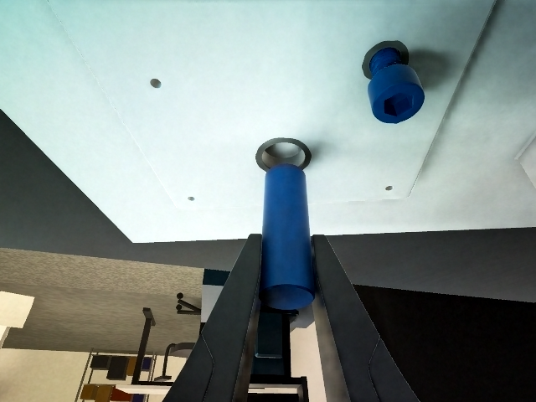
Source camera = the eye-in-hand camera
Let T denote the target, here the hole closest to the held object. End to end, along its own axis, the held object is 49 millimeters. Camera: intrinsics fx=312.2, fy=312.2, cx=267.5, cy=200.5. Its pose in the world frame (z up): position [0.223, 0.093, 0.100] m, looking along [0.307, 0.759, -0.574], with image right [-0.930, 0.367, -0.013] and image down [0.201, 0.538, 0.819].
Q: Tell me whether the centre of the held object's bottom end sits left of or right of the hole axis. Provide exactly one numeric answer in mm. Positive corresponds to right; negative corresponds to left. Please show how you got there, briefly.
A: Leading end at [285, 178], hole at [283, 158]
Gap along the axis ≈ 7.4 mm
Pushed straight in, it lands at [284, 163]
Its miss has a component of 1.4 px right
Scale that way ≈ 2.51 px/mm
Offset = 1.4 / 2.51 = 0.6 mm
Final answer: 0.6
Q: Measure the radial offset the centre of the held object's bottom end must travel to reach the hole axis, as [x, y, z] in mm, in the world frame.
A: [-0.5, -3.4, 0.0]
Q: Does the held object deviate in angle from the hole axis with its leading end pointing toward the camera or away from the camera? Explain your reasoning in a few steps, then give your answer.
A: If it were straight, the held object would be seen about 51° from end-on
It's seen about 44° from end-on
Its tail end leans 51 - 44 = 7° toward the camera, so its leading end points away from the camera
Final answer: away
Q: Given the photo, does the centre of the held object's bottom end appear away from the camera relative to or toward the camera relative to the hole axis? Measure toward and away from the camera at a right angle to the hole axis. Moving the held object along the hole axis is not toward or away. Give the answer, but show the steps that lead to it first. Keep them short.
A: Leading end at [285, 178], hole at [283, 158]
Gap along the axis ≈ 7.4 mm
Pushed straight in, it lands at [284, 163]
Its miss has a component of 5.7 px away from the camera
Scale that way ≈ 1.7 px/mm
Offset = 5.7 / 1.7 = 3.4 mm
Final answer: away
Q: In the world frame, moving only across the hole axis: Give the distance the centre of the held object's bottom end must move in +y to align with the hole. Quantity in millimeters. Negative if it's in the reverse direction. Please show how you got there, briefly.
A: Move right ≈ -0.5 mm, along [-0.95, 0.31, 0.00]
Move away from the camera ≈ -3.4 mm, along [0.31, 0.95, 0.00]
y: -0.5 × 0.31 + -3.4 × 0.95 = -3.4 mm
Final answer: -3.4
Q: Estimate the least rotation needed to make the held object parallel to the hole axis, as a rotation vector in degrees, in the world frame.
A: [-7, 2, 0]
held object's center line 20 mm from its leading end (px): [285, 218]
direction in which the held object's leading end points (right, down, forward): [0.03, -0.74, 0.67]
